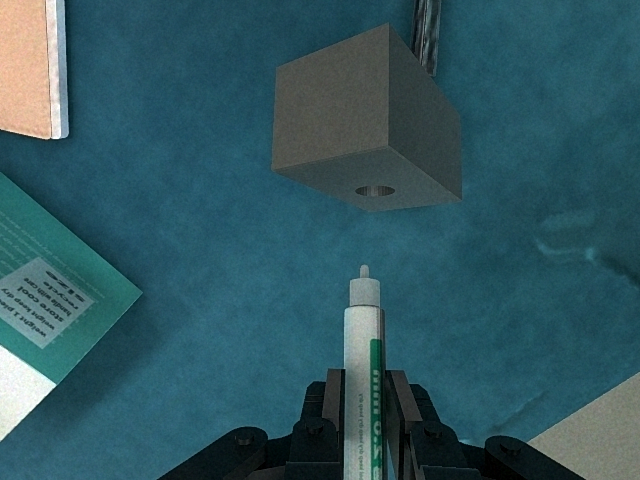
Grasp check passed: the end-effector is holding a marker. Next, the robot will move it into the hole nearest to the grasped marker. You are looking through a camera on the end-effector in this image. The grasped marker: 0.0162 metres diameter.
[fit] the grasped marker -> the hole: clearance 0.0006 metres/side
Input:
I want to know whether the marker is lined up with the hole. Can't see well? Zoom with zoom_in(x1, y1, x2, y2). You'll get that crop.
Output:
zoom_in(210, 170, 510, 470)
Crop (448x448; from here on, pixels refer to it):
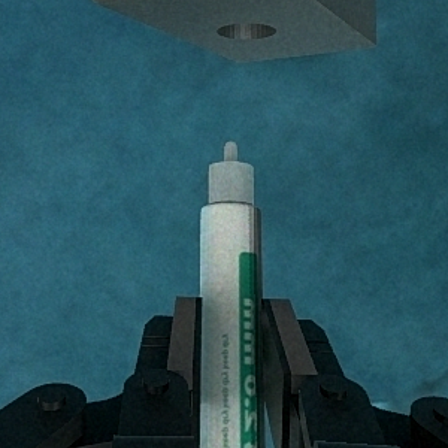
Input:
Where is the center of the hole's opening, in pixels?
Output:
(246, 31)
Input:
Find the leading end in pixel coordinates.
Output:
(230, 141)
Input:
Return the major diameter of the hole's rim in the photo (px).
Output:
60 px
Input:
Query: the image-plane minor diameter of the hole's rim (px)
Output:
16 px
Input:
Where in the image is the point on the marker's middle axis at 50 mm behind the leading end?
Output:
(231, 330)
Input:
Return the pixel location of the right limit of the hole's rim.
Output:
(276, 31)
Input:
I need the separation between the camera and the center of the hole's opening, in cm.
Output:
18.1 cm
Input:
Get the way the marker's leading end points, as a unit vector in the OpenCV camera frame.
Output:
[0.03, -0.94, 0.35]
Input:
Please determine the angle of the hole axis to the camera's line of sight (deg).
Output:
74.3°
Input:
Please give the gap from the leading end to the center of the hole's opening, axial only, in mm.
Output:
32.4 mm
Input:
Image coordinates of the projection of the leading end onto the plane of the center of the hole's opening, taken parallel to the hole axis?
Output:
(232, 30)
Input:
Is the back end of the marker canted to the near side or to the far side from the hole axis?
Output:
near side
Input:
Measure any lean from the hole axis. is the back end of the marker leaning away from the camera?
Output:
no
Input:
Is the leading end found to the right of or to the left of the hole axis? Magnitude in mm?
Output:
left, 4.1 mm
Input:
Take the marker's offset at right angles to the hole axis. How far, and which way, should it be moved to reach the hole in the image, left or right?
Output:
4.1 mm right
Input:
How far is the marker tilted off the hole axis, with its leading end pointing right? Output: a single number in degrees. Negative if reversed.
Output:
-1.1
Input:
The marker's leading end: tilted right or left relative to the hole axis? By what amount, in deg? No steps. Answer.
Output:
left, 1.1°
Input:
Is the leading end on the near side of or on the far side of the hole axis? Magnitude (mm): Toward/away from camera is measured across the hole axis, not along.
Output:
near side, 1.7 mm
